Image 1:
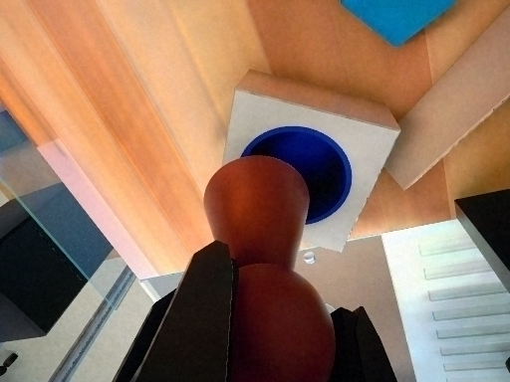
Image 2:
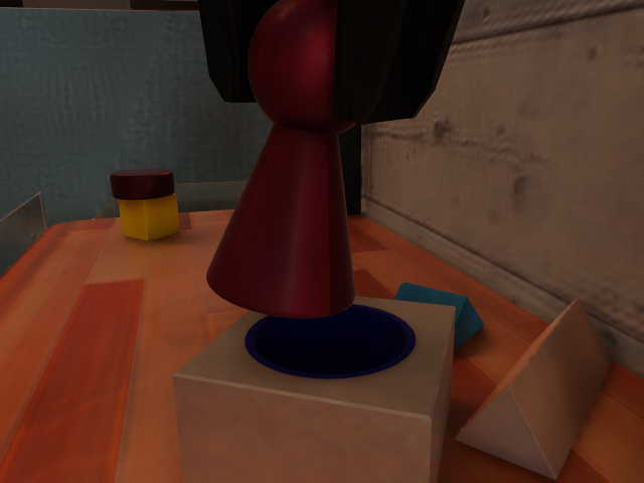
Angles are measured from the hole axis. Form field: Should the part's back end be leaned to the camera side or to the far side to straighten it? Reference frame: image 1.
The back end should be leaned 2° to the far side.
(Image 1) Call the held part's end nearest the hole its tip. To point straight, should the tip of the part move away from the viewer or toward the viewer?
toward
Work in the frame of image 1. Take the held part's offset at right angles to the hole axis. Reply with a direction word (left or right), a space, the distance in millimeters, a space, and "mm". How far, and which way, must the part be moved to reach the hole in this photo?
right 12.1 mm
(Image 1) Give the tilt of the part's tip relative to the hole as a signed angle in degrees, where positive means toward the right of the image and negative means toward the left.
-11°
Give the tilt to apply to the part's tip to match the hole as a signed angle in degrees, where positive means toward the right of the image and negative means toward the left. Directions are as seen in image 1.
+11°
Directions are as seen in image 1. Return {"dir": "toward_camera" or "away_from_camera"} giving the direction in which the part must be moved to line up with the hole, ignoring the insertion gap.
{"dir": "toward_camera"}
